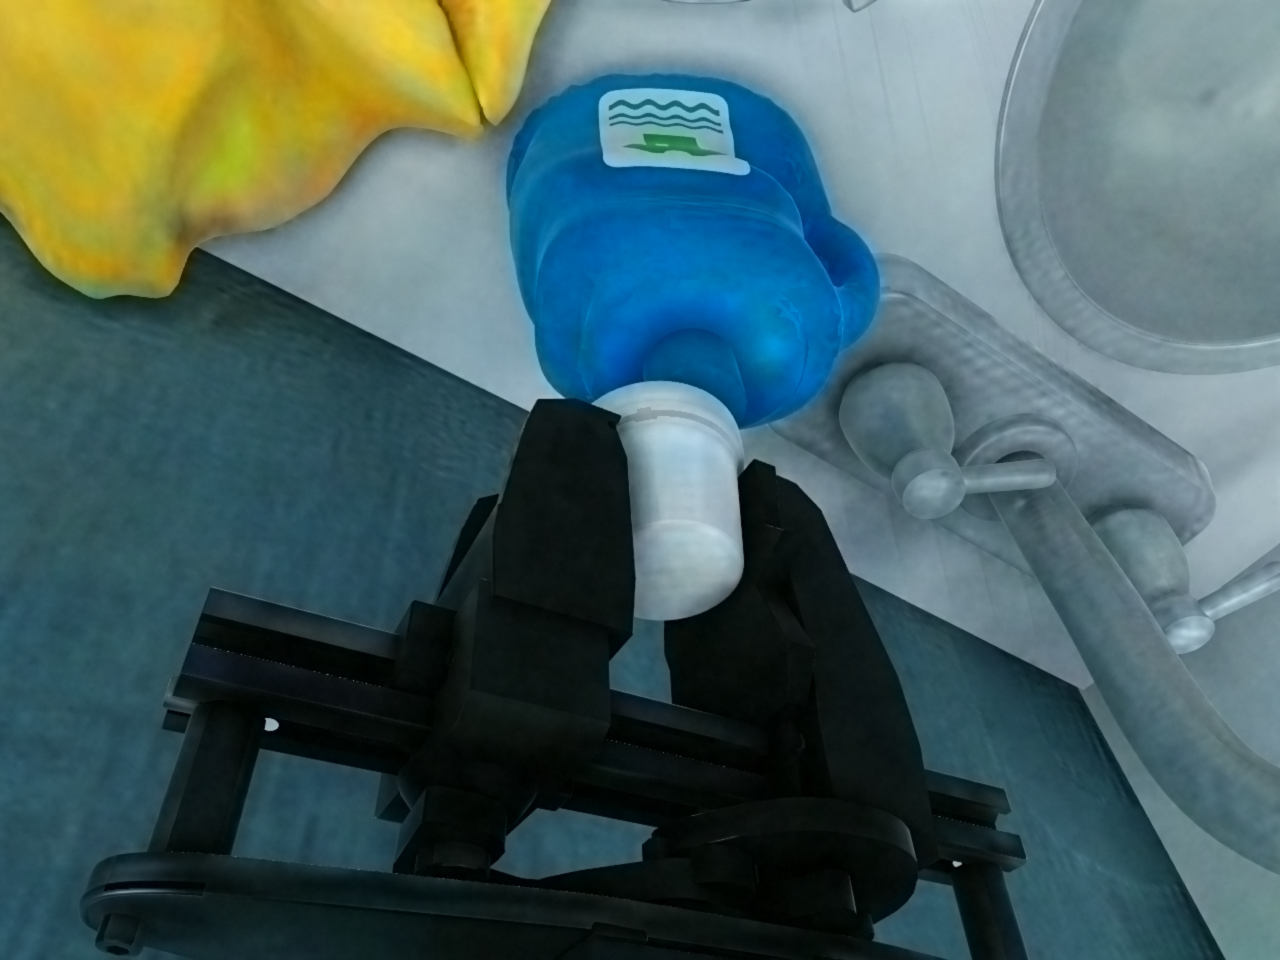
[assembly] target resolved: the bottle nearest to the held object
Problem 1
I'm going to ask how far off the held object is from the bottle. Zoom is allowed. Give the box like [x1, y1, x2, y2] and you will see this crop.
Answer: [450, 250, 860, 660]
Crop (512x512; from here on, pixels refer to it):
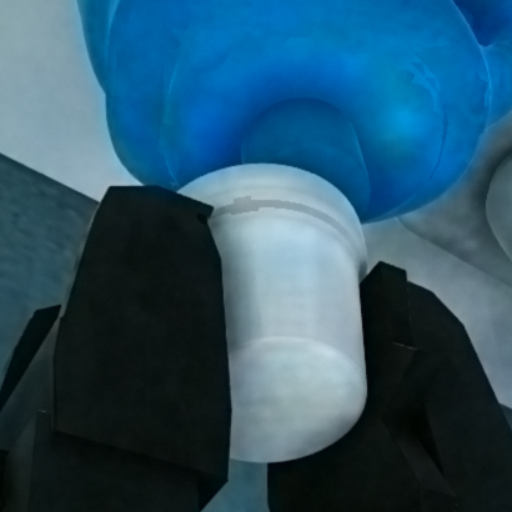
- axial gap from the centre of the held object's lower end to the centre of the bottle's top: 12.4 mm
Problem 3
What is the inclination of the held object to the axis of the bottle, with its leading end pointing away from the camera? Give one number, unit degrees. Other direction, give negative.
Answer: -7
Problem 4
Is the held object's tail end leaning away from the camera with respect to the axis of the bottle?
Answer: yes
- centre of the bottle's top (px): (309, 199)
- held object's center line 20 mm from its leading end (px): (270, 377)
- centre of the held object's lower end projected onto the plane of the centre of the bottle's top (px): (247, 190)
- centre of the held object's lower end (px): (253, 247)
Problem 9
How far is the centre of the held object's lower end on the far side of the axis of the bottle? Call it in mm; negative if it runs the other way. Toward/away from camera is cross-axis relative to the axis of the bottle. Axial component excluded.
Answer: -2.7
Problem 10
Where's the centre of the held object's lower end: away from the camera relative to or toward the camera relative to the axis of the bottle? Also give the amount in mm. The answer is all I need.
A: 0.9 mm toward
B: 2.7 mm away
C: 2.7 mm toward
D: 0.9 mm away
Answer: C
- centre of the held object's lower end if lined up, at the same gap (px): (320, 256)
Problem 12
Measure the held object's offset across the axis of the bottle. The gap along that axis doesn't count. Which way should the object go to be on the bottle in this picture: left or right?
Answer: right
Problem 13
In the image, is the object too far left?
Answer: Yes
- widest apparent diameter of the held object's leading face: 218 px
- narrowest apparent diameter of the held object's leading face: 161 px
